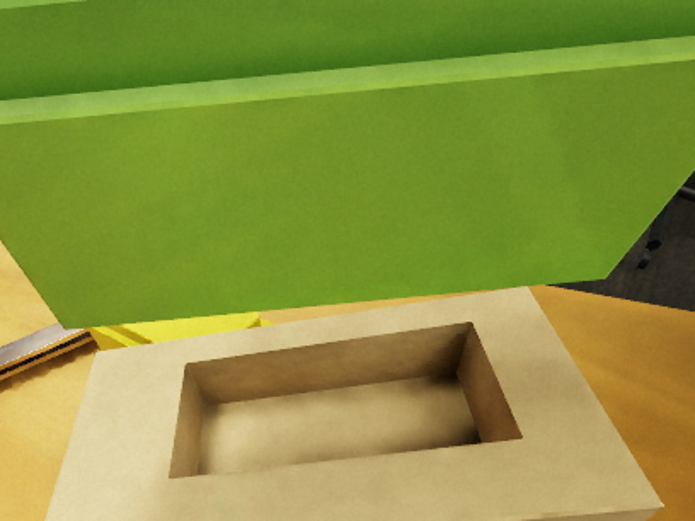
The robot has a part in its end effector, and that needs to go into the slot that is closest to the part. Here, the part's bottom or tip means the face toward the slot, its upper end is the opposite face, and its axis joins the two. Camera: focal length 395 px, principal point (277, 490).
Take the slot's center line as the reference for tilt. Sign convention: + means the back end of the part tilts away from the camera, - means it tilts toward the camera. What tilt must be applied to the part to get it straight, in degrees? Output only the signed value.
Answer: +8.4
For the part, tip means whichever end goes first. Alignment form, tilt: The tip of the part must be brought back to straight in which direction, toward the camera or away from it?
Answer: The tip must be brought back 8.4° toward the camera.
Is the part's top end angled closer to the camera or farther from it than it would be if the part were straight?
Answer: It's angled closer to the camera.
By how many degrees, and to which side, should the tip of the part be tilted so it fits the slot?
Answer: 6.5° to the right
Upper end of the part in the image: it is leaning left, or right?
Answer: right
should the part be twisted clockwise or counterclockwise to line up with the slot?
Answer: clockwise
